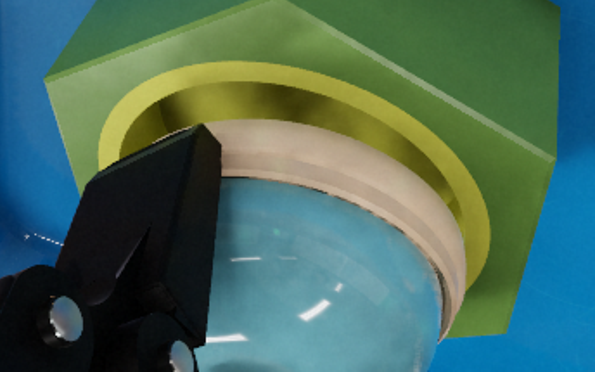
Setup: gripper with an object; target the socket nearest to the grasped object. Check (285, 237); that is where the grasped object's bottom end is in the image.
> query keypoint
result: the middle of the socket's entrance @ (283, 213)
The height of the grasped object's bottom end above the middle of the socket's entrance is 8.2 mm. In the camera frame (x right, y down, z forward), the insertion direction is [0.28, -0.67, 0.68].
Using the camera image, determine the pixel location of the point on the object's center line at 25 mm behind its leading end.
(259, 354)
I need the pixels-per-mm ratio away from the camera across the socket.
3.0
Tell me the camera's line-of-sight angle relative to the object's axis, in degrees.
55°
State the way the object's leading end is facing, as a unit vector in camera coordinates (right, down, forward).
[0.22, -0.69, 0.69]
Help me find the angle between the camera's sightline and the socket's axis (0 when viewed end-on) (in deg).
53°
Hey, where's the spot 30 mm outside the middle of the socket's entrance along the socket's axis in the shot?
(241, 343)
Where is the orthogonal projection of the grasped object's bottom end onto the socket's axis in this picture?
(272, 245)
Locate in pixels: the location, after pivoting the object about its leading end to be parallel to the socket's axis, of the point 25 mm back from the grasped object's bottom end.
(250, 352)
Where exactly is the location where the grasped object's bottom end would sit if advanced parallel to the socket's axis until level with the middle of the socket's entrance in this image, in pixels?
(295, 204)
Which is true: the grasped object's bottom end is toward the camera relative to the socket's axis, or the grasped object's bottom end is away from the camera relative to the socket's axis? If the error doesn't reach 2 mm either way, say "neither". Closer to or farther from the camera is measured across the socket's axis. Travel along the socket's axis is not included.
Toward
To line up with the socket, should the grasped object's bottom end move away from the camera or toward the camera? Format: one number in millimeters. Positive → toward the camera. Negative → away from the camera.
-4.0
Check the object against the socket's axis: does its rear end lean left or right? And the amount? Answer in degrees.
Right, 4°
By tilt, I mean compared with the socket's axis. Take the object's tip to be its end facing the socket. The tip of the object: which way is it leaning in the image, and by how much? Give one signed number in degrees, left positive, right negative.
4°
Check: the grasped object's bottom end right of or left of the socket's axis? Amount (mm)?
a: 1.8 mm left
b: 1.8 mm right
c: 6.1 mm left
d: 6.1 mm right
b
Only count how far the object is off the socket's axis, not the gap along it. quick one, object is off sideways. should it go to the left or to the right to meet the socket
to the left
